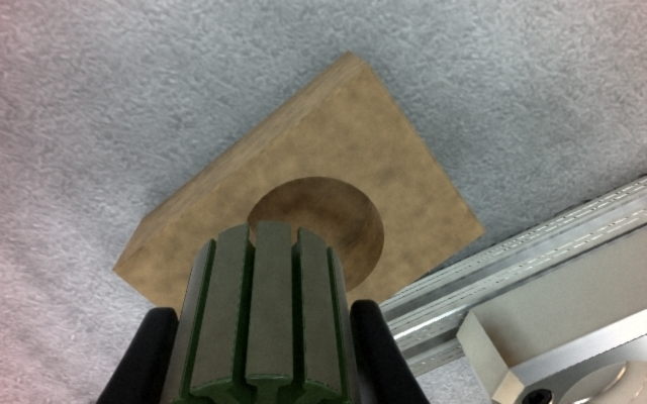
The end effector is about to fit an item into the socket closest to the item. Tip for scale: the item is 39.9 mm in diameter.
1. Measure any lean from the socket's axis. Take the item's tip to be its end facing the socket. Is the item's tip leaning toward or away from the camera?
It's leaning toward the camera.
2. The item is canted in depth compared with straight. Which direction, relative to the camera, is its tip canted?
Toward the camera
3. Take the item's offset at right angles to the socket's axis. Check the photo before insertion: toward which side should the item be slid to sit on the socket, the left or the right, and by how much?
The right, 13.9 mm
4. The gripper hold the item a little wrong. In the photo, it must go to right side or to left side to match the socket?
Right side
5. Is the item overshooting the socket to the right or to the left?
left
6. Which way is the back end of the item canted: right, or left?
It's canted left.
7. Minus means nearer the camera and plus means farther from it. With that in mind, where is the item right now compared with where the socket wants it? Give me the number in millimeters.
-2.1 mm
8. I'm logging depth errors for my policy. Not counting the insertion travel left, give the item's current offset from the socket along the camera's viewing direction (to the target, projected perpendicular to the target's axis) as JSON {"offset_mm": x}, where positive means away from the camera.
{"offset_mm": -2.1}
